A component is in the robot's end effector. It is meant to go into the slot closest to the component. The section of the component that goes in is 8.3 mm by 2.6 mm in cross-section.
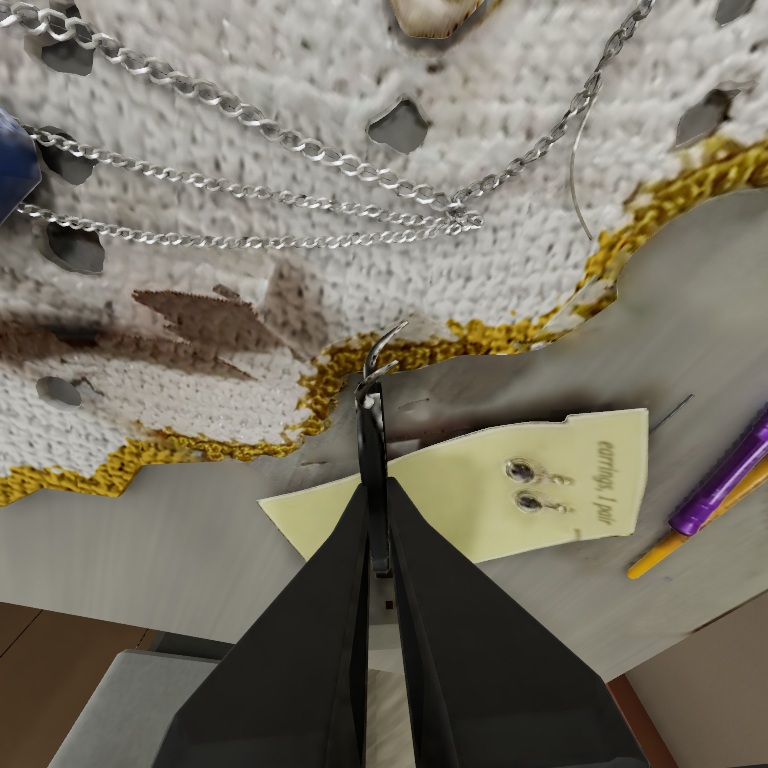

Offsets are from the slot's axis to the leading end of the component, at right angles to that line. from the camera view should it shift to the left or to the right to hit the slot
to the right

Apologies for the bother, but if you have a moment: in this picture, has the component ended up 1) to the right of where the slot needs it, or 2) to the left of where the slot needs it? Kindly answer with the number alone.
2

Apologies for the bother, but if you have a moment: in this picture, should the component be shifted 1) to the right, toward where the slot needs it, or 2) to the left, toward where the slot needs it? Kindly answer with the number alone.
1

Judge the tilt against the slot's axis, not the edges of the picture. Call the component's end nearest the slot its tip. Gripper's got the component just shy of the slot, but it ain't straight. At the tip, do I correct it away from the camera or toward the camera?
Toward

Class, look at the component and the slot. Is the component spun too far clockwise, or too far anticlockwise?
clockwise

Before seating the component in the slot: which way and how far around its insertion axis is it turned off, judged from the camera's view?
clockwise 8.3°

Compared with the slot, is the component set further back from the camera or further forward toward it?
Further forward

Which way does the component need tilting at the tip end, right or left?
Left

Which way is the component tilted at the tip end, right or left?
Right

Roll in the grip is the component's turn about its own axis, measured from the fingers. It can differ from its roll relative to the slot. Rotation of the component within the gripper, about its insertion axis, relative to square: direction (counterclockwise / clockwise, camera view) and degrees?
clockwise, 7.7°
